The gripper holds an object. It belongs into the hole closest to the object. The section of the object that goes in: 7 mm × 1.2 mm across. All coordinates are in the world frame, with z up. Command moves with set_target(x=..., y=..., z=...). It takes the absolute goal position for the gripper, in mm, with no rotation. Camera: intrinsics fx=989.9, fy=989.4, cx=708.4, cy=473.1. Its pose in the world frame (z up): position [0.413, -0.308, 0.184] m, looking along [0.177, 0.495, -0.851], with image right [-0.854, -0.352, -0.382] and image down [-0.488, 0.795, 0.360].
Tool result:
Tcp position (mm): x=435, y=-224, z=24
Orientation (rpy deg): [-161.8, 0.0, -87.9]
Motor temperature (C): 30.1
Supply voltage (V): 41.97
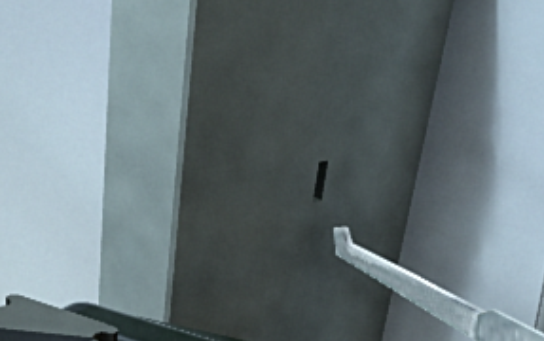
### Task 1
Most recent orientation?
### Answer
[-161.8, 0.0, -87.9]
